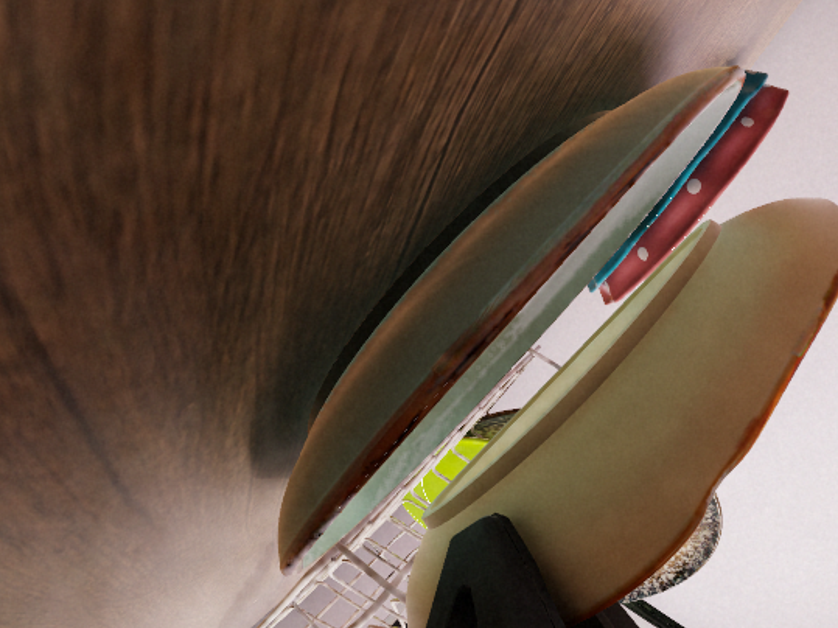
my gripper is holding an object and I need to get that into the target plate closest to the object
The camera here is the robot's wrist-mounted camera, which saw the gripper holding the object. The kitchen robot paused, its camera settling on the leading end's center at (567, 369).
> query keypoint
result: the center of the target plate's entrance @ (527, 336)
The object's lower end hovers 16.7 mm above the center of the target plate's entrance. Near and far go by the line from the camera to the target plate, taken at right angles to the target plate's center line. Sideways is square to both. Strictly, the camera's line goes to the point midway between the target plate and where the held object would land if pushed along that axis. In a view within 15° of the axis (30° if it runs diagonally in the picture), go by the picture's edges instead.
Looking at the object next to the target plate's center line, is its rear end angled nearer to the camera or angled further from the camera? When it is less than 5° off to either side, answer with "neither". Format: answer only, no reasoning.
neither
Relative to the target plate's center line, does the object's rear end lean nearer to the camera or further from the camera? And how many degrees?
0°
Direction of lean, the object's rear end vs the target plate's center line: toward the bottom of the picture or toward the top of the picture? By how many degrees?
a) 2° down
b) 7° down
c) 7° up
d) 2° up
a
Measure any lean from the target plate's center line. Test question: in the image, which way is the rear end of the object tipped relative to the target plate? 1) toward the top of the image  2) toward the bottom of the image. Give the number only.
2
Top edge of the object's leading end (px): (700, 223)
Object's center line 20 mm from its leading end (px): (610, 408)
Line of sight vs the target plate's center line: 87°
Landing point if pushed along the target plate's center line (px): (530, 336)
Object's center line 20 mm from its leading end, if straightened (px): (612, 406)
